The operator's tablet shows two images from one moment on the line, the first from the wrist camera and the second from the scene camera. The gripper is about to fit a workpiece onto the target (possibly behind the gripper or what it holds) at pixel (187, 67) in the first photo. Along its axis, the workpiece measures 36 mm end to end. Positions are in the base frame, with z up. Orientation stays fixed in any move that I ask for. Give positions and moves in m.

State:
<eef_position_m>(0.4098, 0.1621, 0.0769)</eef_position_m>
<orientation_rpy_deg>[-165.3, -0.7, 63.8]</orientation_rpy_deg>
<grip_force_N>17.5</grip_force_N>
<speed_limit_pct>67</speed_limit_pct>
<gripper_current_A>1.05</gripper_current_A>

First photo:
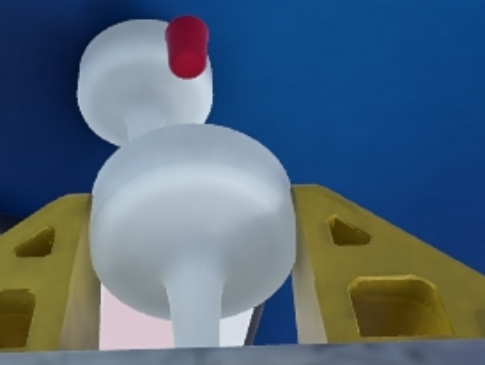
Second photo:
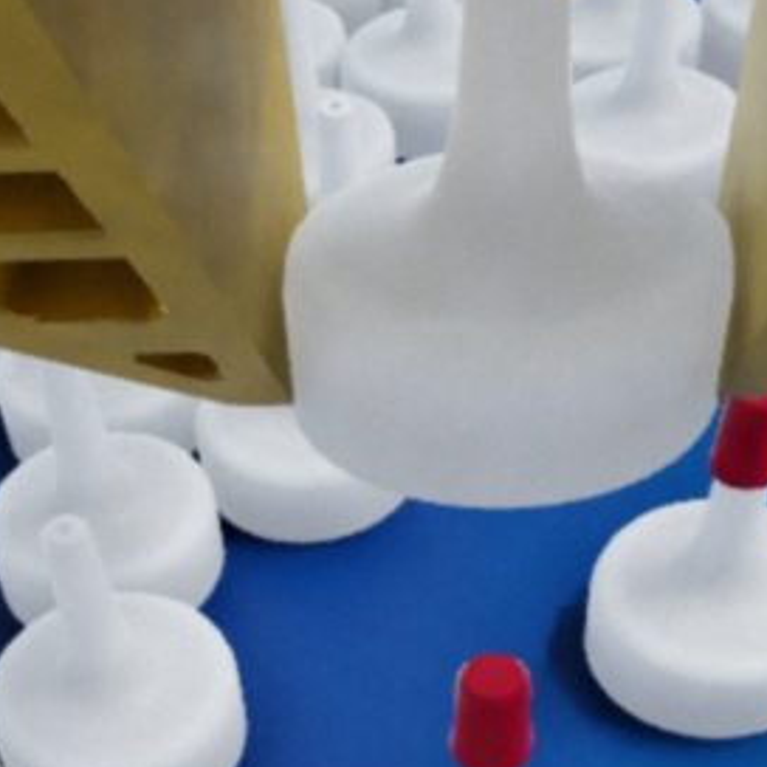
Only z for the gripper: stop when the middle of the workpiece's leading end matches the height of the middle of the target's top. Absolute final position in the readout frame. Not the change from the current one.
(0.4098, 0.1621, 0.0429)
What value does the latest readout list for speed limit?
67%
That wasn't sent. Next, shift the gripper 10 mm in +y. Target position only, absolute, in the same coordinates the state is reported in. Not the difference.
(0.4098, 0.1721, 0.0769)
